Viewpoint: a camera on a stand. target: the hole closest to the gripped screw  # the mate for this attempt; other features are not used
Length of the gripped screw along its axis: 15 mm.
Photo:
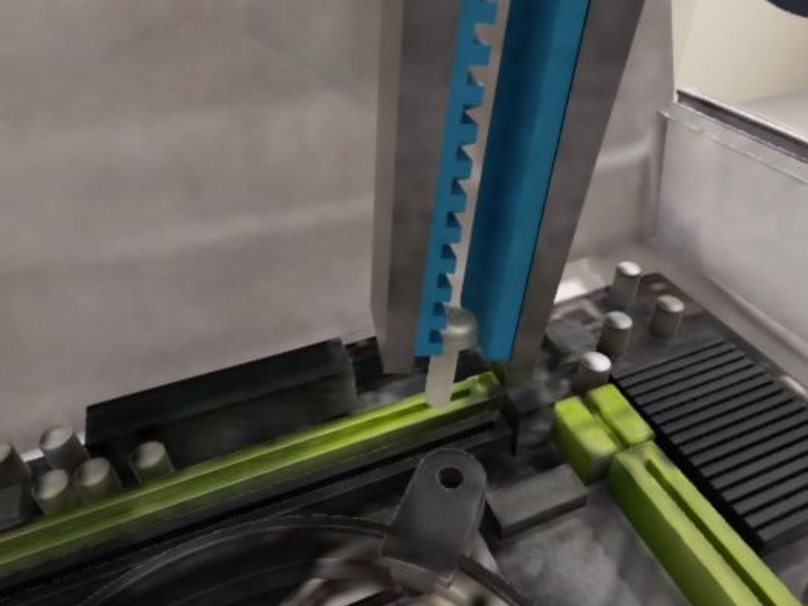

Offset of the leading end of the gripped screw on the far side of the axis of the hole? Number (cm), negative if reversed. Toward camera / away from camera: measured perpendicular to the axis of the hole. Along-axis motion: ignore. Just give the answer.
0.1
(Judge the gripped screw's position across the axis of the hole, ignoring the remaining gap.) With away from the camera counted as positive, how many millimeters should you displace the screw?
-1 mm
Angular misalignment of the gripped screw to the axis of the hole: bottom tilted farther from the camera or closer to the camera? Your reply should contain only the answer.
closer
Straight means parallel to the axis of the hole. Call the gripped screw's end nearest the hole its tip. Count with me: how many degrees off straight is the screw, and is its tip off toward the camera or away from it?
10 degrees, toward the camera.
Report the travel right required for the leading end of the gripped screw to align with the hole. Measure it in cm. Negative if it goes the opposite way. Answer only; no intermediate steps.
0.3
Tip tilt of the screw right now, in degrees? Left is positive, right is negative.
+7°
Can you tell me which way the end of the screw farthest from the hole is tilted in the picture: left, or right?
Right
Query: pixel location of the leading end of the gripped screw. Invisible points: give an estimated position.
(436, 401)
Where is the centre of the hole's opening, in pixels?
(450, 477)
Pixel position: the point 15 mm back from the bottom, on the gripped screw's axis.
(450, 317)
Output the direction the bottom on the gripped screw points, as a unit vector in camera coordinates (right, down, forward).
[-0.11, 0.89, 0.45]
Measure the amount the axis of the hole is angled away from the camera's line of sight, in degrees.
34°
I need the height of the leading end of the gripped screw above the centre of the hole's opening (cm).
1.7 cm
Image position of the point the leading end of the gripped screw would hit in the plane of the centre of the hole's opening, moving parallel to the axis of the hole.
(435, 469)
